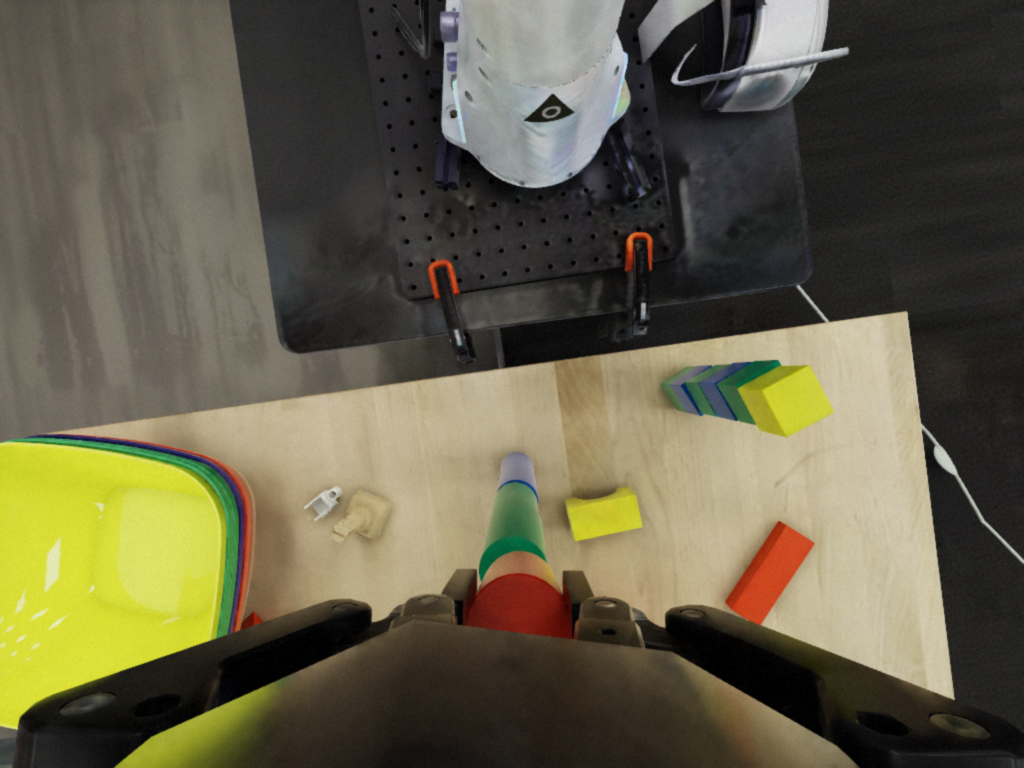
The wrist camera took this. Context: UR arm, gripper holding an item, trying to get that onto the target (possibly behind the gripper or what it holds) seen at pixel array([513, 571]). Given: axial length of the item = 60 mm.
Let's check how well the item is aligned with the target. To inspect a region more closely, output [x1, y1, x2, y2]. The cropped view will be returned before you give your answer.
[340, 488, 620, 768]
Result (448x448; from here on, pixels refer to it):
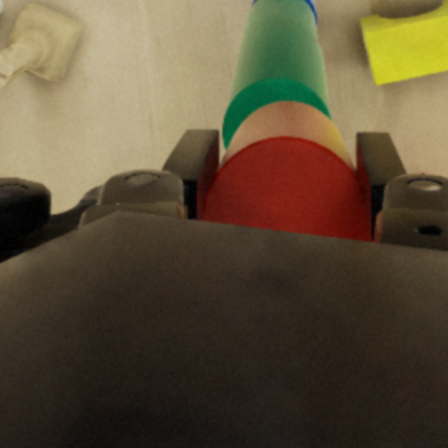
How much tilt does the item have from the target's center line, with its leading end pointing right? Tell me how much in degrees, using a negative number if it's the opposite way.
1
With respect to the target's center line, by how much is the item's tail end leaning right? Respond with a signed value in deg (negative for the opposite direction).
-1
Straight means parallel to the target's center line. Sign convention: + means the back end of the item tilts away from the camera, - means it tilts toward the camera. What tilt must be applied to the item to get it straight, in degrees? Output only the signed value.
+15
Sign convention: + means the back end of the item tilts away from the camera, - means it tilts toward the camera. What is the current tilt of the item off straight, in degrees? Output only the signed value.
-15
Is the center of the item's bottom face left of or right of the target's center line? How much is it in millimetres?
2.8 mm right
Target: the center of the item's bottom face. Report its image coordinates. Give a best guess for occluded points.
(287, 164)
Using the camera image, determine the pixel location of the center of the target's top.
(277, 133)
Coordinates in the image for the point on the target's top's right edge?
(333, 134)
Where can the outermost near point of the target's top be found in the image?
(278, 77)
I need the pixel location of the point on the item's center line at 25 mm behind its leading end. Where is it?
(287, 186)
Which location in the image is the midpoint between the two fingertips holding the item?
(287, 182)
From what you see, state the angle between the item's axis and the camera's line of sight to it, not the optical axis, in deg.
10
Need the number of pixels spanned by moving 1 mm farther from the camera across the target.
3.7
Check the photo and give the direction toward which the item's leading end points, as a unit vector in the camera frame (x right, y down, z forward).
[0.02, 0.23, 0.97]
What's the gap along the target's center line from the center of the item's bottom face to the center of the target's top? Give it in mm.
16.6 mm
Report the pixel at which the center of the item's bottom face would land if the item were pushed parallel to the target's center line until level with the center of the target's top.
(287, 135)
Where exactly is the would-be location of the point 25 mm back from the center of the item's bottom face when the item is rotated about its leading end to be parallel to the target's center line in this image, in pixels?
(287, 218)
